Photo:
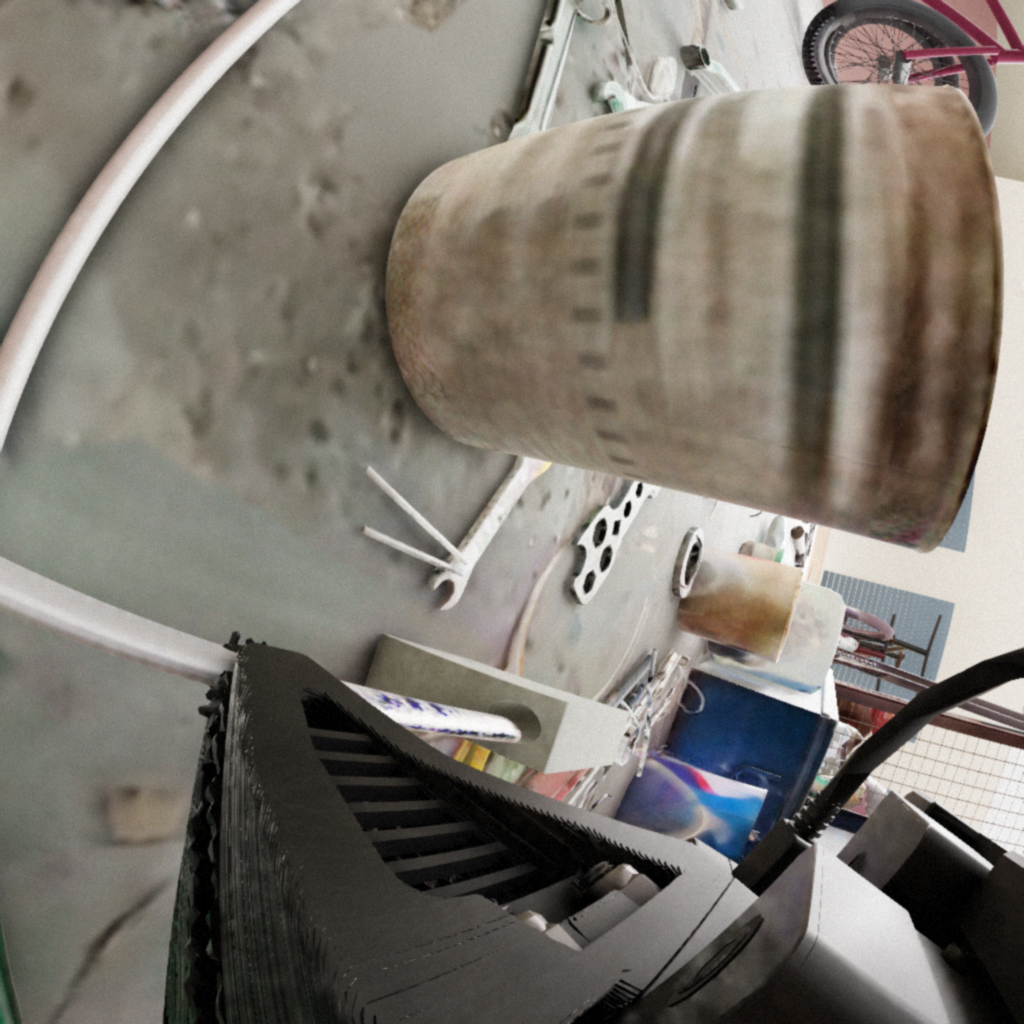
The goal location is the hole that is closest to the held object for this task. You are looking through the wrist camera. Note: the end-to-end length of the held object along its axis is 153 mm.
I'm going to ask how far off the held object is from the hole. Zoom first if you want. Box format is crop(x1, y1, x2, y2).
crop(320, 600, 560, 840)
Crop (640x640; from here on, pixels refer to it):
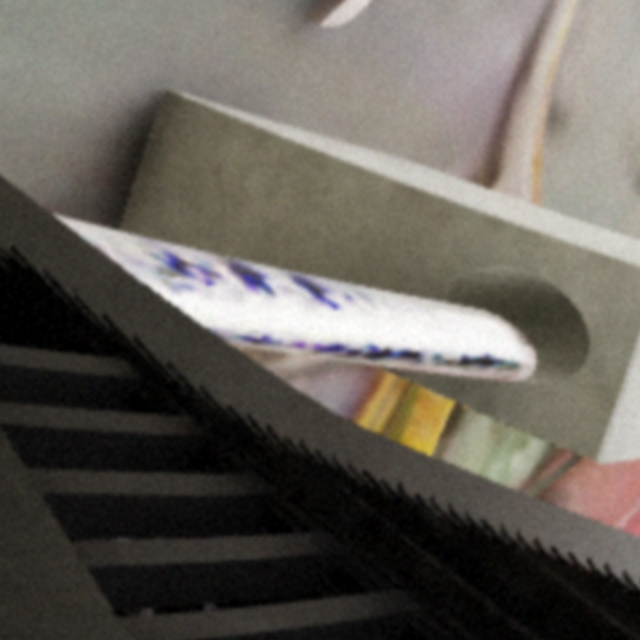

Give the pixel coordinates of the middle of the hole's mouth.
[516, 324]

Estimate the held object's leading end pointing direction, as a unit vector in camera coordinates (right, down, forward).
[0.55, 0.41, 0.73]

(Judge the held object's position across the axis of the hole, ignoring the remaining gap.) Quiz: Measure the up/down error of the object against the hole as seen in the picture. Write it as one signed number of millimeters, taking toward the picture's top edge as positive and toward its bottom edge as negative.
-2 mm

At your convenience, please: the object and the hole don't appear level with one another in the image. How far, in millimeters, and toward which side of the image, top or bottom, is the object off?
Toward the bottom, 2 mm

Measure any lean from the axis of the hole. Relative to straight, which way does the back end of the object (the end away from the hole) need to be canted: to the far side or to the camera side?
Camera side

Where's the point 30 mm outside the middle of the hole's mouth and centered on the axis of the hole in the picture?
[356, 306]

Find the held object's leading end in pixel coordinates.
[491, 344]

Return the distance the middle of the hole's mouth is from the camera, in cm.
15.4 cm

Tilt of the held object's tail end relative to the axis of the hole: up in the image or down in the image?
up

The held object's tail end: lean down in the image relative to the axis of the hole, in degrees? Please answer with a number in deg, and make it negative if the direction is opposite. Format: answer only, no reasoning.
-3

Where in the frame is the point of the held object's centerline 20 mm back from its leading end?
[368, 325]

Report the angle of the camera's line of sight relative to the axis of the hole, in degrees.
28

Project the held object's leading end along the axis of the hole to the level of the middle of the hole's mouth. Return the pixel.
[513, 346]
